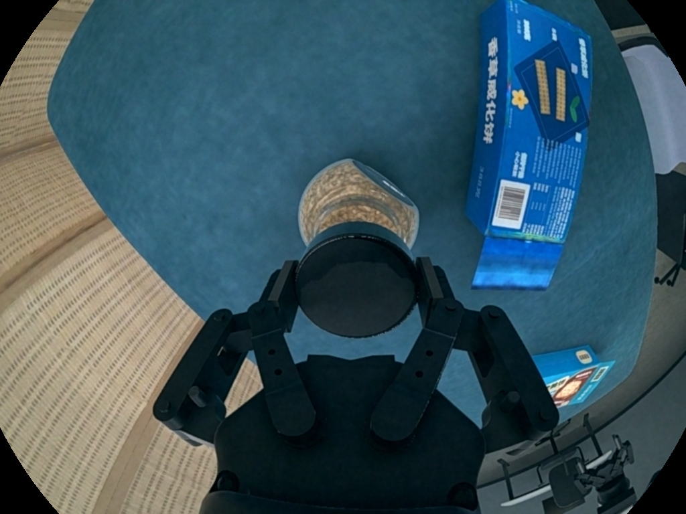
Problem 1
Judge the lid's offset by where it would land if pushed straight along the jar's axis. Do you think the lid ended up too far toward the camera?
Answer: No
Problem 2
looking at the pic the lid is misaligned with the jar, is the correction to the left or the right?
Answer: to the left
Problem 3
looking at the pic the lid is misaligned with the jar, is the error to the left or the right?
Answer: to the right
